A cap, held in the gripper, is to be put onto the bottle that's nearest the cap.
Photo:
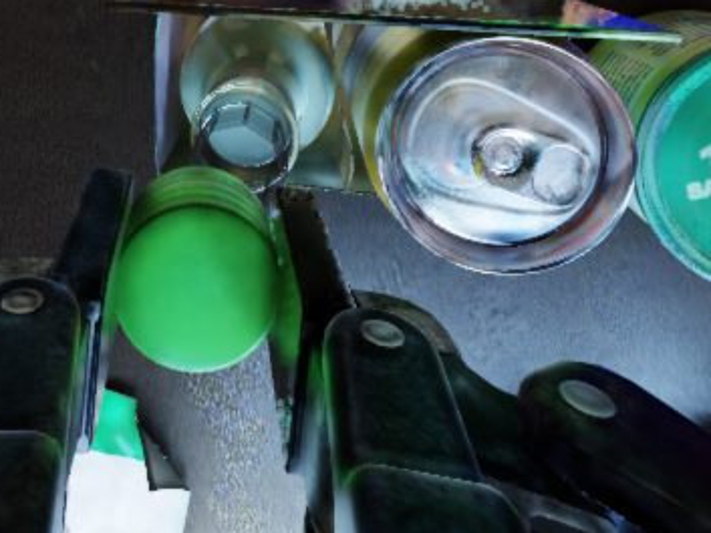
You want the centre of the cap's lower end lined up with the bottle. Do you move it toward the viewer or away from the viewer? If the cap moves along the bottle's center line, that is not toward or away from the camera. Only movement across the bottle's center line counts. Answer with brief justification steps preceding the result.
Leading end at [196, 238], bottle at [237, 167]
Gap along the axis ≈ 22.5 mm
Pushed straight on, it lands at [213, 185]
Its miss has a component of 24.6 px away from the viewer
Scale that way ≈ 4.62 px/mm
Offset = 24.6 / 4.62 = 5.3 mm
Answer: Toward
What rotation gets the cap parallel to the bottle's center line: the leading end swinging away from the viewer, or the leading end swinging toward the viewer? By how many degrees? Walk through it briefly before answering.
Leading end at [196, 238]
10 mm back along its center line: [196, 265]
If it were straight, that would be at [187, 269]
The difference has a component of 6.6 px toward the viewer
At about 5.92 px/mm, that's 6.6 / 5.92 = 1.1 mm
Its tail end leans asin(1.1 / 10) = 6° that way, so its leading end points away from the viewer
Answer: Toward, 6°
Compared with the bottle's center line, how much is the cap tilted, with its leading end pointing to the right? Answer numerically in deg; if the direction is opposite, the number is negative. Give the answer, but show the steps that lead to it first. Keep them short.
Leading end at [196, 238]
10 mm back along its center line: [196, 265]
If it were straight, that would be at [187, 269]
The difference has a component of 8.0 px to the right
At about 6.33 px/mm, that's 8.0 / 6.33 = 1.3 mm
Its tail end leans asin(1.3 / 10) = 7° that way, so its leading end points to the left
Answer: -7
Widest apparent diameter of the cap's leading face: 147 px
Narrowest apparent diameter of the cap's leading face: 146 px
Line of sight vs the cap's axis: 23°
